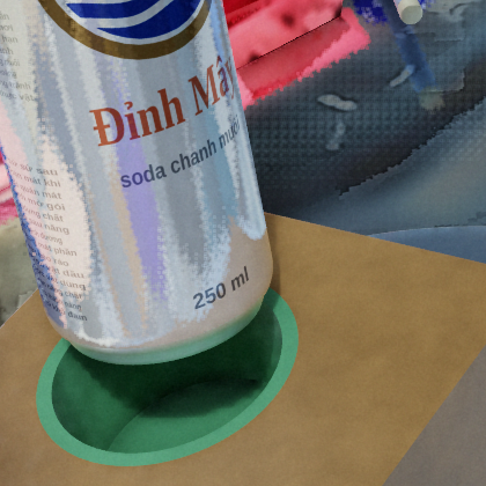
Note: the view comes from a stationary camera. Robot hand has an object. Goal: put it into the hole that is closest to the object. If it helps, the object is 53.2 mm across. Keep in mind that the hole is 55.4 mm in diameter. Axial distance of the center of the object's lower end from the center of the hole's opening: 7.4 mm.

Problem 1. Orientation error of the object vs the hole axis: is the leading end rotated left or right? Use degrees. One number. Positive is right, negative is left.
-8
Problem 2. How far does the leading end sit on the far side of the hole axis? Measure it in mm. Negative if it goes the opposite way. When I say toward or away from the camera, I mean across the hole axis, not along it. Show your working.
Leading end at [165, 312], hole at [165, 363]
Gap along the axis ≈ 7.4 mm
Pushed straight in, it lands at [174, 334]
Its miss has a component of 22.9 px farther from the camera
Scale that way ≈ 2.75 px/mm
Offset = 22.9 / 2.75 = 8.3 mm
So: 8.3
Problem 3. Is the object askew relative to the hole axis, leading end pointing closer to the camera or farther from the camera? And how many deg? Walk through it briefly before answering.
Leading end at [165, 312]
50 mm back along its center line: [118, 114]
If it were straight, that would be at [95, 141]
The difference has a component of 19.8 px farther from the camera
At about 2.5 px/mm, that's 19.8 / 2.5 = 7.9 mm
Its top leans asin(7.9 / 50) = 9° that way, so its leading end points closer to the camera
So: closer, 9 degrees
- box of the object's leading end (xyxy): [66, 261, 265, 367]
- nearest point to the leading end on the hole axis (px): [156, 340]
